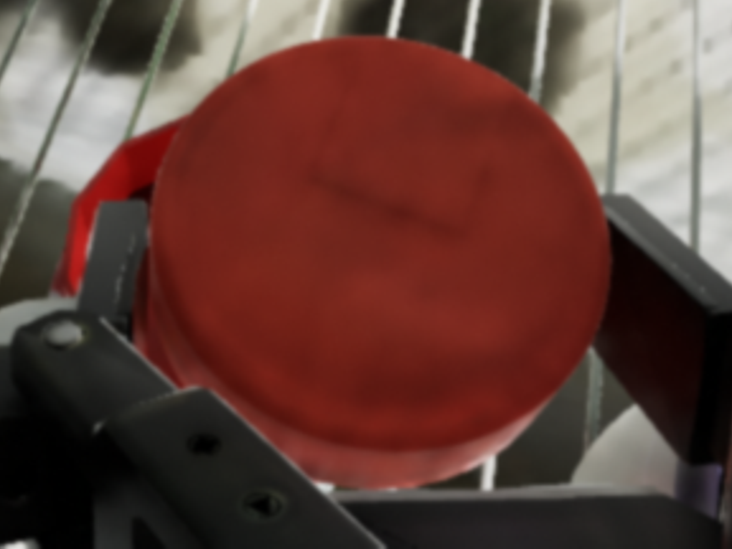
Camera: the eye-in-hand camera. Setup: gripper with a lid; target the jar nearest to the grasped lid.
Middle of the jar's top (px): [221, 247]
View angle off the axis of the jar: 23.5°
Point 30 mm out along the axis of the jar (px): [221, 170]
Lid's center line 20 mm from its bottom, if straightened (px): [373, 221]
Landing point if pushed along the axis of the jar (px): [344, 321]
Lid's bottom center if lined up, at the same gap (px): [221, 197]

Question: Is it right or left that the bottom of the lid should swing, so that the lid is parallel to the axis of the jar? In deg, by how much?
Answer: Right, 0.4°

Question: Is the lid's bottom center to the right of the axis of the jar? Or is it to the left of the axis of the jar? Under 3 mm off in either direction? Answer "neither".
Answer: Right

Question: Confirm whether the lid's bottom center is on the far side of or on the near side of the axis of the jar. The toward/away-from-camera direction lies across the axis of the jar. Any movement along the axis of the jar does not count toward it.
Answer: Near side
